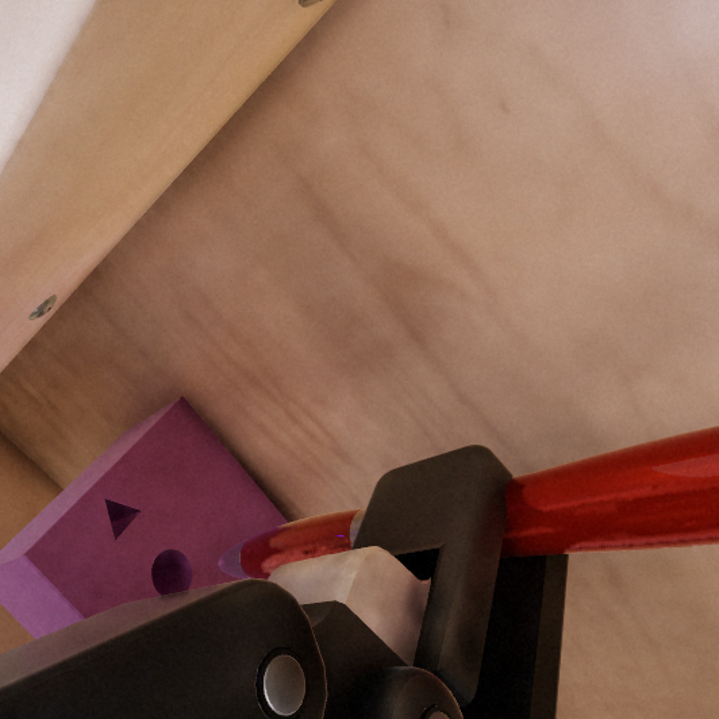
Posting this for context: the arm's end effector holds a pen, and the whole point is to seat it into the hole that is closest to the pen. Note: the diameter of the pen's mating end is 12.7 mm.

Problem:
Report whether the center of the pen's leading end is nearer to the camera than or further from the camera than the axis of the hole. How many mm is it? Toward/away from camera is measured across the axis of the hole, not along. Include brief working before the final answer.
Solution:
Leading end at [223, 563], hole at [172, 573]
Gap along the axis ≈ 22.4 mm
Pushed straight in, it lands at [176, 574]
Its miss has a component of 4.2 px further from the camera
Scale that way ≈ 2.98 px/mm
Offset = 4.2 / 2.98 = 1.4 mm
So: further, 1.4 mm

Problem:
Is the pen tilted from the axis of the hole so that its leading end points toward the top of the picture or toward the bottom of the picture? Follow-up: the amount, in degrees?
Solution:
up, 2 degrees

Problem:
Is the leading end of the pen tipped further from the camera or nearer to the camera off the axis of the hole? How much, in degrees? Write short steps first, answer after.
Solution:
If it were straight, the pen would be seen about 38° from end-on
It's seen about 32° from end-on
Its tail end leans 38 - 32 = 6° nearer to the camera, so its leading end points further from the camera
So: further, 6 degrees
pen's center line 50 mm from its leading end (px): [361, 542]
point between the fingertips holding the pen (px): [468, 502]
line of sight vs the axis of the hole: 33 degrees
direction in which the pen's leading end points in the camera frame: [-0.56, 0.33, 0.76]
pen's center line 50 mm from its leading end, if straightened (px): [375, 529]
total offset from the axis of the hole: 1.5 mm
